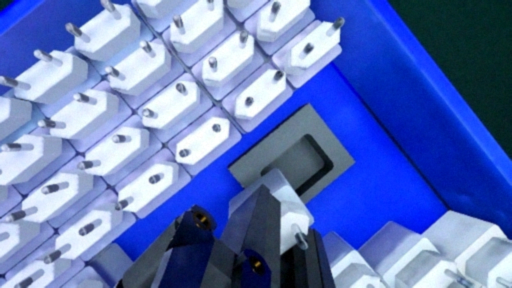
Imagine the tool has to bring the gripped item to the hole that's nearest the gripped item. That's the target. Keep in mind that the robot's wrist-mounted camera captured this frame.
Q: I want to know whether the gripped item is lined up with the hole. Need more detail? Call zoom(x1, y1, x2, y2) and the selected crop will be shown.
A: zoom(140, 68, 360, 288)
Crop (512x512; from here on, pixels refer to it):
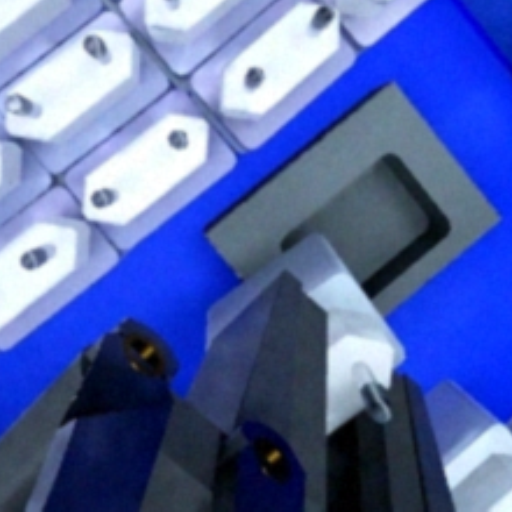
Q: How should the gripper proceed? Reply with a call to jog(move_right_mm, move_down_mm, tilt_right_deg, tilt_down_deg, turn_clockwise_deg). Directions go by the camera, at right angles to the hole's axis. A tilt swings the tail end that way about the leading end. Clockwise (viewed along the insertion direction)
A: jog(22.0, -18.2, 1, -7, -3)
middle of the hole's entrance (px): (366, 236)
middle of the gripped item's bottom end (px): (287, 305)
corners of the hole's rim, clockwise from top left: (275, 244), (391, 148), (455, 228), (341, 325)
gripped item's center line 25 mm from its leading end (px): (297, 337)
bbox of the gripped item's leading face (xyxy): [203, 227, 370, 382]
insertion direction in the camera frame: [-0.09, -0.01, 1.00]
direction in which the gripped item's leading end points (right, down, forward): [-0.07, -0.13, 0.99]
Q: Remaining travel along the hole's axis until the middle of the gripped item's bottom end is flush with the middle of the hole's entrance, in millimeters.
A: Can't tell exactly when looking along the axis: about 0 to 8 mm. A look from the side would help.
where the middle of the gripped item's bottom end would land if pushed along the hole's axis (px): (286, 304)
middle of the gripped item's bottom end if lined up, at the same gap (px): (368, 237)
